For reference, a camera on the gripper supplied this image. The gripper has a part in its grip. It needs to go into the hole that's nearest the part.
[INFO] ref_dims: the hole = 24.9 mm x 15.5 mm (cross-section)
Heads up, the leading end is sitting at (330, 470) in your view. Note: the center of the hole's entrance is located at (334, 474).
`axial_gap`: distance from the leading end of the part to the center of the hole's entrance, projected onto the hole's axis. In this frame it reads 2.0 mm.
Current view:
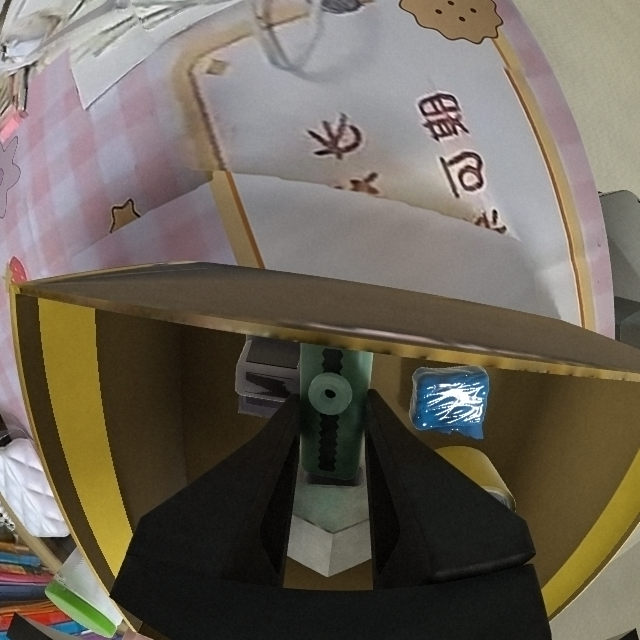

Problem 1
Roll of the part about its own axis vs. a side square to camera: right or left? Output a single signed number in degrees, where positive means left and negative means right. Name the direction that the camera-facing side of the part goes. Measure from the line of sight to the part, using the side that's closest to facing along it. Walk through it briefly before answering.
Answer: Across its leading end, its midline runs from (306, 465) to (354, 474)
Square to the camera, that would run from (305, 468) to (355, 471)
So it's rolled about 11° left
Final answer: 11
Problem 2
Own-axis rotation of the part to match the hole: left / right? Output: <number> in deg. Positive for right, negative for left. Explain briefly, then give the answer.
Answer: Across its leading end, its midline runs from (306, 465) to (354, 474)
Matched to the hole, that would run from (305, 468) to (355, 470)
So it's rolled about 13° left
Final answer: 13
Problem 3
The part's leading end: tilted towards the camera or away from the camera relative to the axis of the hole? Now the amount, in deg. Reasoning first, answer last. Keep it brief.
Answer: If it were straight, the part would be seen about 51° from end-on
It's seen about 50° from end-on
Its tail end leans 51 - 50 = 1° towards the camera, so its leading end points away from the camera
Final answer: away, 1°
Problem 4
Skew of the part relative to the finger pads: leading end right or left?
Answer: left
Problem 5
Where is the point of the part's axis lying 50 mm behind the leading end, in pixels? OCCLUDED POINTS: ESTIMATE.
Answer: (337, 359)
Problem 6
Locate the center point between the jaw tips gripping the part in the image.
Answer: (332, 403)
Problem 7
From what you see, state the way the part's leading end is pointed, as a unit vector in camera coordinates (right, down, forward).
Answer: [-0.04, 0.98, 0.22]
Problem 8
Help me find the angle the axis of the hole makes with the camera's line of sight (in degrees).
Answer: 50°
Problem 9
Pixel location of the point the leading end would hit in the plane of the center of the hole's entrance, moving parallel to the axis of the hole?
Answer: (329, 473)
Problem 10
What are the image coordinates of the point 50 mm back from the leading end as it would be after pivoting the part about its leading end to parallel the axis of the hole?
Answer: (338, 359)
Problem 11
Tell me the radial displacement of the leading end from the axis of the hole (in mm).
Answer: 1.8 mm
